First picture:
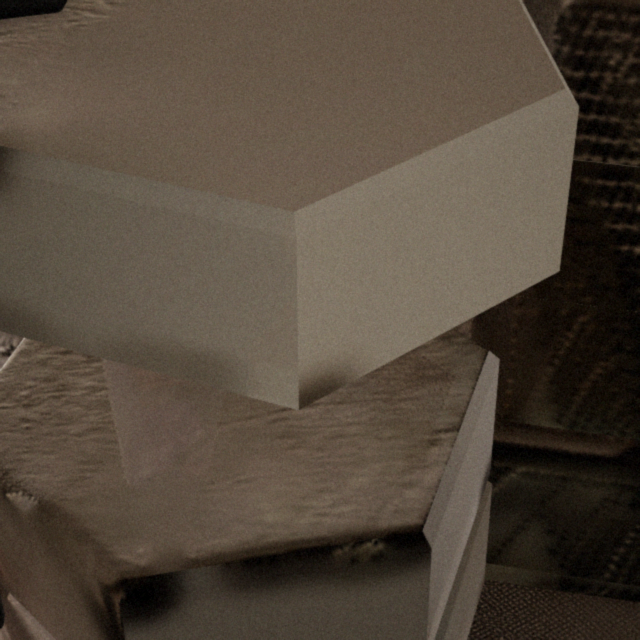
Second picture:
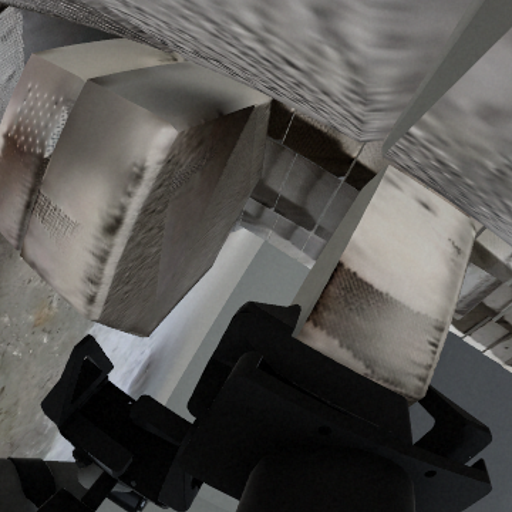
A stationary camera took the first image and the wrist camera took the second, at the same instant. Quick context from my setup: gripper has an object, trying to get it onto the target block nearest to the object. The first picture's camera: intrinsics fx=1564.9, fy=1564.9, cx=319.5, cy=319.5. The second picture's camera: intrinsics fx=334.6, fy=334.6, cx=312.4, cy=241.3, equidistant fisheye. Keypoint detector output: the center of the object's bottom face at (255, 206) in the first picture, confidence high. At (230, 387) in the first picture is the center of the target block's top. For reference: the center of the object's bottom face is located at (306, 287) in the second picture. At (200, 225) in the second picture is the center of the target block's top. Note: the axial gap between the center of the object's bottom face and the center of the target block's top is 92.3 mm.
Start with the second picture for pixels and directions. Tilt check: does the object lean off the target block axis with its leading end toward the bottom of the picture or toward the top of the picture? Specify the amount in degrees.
up, 1°
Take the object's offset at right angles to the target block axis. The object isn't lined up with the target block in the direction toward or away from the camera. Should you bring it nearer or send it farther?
Nearer
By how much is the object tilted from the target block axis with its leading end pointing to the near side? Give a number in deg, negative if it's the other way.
1
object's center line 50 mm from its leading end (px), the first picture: (251, 87)
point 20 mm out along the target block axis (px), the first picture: (228, 349)
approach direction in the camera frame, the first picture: [0.01, 0.79, 0.61]
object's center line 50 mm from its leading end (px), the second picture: (360, 319)
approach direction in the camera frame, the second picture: [-0.86, -0.51, 0.01]
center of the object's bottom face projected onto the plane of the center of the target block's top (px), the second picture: (206, 227)
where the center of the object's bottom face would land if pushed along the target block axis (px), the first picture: (262, 397)
